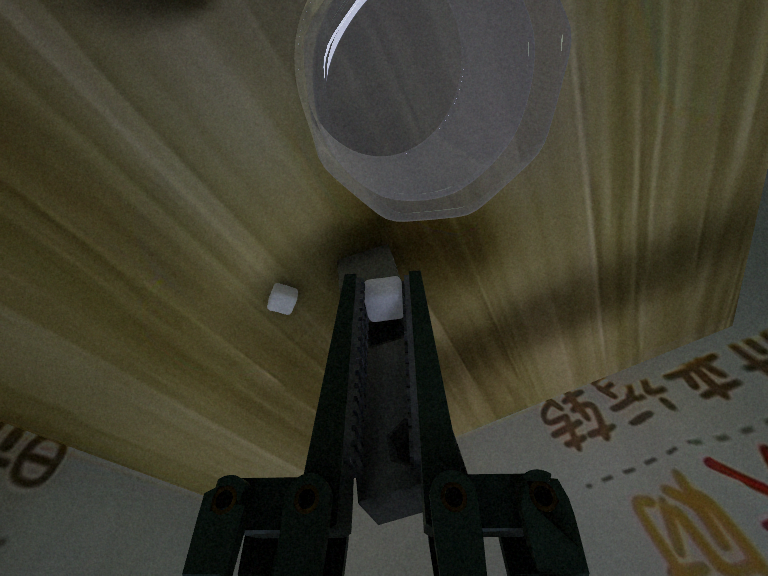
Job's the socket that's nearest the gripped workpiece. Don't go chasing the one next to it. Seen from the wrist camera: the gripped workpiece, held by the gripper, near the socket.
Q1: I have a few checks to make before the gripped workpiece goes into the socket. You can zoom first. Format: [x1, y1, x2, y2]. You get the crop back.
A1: [350, 250, 480, 380]
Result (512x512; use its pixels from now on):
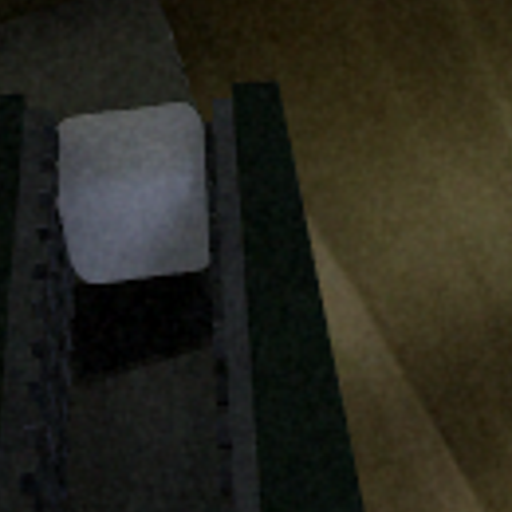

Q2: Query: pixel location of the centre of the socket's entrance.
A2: [133, 312]

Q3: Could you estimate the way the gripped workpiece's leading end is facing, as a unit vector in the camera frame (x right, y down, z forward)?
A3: [0.12, 0.69, 0.71]

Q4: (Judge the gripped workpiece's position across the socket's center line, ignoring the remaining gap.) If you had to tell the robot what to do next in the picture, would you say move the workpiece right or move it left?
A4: I'd say move it left.

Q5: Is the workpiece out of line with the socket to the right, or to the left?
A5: right

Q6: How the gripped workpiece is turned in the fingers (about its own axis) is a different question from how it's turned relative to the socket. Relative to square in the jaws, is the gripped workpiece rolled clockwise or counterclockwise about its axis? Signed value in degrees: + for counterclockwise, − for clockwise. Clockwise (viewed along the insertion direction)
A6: +6

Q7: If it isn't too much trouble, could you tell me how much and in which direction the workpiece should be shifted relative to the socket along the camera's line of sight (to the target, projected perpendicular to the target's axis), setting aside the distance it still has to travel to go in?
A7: 2.9 mm away from the camera

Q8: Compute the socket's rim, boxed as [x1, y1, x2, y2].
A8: [57, 254, 214, 373]

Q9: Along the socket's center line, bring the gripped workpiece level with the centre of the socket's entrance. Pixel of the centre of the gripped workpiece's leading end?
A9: [172, 316]

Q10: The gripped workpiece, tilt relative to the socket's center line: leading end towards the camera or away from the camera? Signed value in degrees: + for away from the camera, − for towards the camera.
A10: +8

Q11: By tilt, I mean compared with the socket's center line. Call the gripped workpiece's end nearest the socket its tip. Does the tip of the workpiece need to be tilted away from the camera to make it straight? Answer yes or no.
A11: no

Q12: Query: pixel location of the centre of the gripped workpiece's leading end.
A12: [144, 242]

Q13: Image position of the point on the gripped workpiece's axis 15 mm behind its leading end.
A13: [128, 149]

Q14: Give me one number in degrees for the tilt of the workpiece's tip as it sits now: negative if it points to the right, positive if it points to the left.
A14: +6°

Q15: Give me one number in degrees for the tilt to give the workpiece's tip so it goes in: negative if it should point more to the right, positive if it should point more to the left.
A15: -6°

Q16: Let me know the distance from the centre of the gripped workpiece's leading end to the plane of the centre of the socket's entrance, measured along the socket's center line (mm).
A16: 12.6 mm

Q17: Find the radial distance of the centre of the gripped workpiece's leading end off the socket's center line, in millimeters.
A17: 5.0 mm
